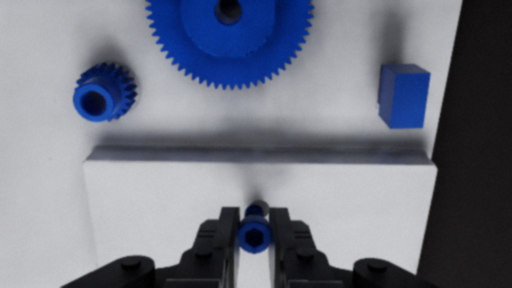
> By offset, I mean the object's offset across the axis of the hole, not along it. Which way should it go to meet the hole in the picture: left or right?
Right
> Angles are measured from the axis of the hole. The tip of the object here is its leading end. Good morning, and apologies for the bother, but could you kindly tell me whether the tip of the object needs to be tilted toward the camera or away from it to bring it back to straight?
Toward
